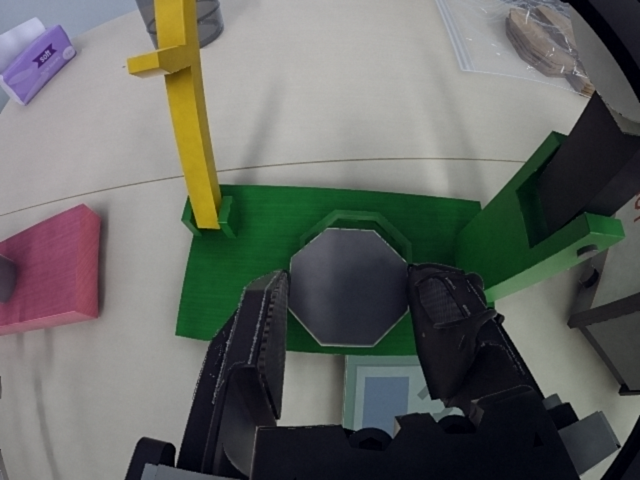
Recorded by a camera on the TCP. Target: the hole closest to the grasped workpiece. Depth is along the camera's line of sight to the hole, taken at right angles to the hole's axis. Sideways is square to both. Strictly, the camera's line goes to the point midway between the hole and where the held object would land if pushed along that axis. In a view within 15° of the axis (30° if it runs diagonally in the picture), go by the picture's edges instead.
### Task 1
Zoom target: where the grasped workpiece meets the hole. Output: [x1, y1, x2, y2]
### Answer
[210, 150, 500, 440]
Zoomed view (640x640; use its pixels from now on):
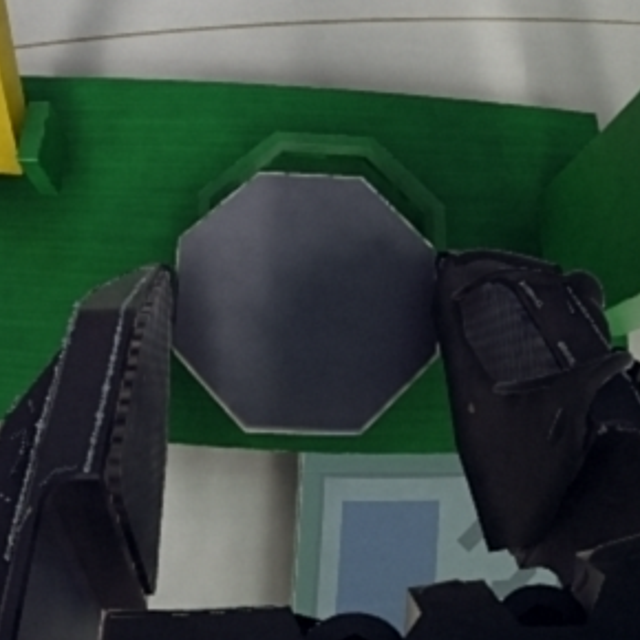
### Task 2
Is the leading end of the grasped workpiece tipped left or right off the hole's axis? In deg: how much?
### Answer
0 deg
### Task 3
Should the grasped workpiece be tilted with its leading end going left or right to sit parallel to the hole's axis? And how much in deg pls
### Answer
0 deg
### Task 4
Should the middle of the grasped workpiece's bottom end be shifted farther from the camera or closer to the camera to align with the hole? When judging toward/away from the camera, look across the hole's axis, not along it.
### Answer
Farther
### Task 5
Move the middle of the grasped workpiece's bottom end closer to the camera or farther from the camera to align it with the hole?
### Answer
Farther
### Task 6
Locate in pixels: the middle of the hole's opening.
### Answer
(322, 248)
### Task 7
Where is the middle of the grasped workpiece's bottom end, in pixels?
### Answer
(302, 311)
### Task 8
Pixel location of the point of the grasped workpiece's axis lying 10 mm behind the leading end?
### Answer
(307, 298)
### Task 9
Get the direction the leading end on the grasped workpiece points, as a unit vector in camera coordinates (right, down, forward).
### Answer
[0.00, 0.38, 0.93]
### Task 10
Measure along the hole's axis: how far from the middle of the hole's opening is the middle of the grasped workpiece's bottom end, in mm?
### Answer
13.9 mm
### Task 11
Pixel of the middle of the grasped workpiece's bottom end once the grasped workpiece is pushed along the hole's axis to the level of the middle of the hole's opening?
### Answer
(296, 326)
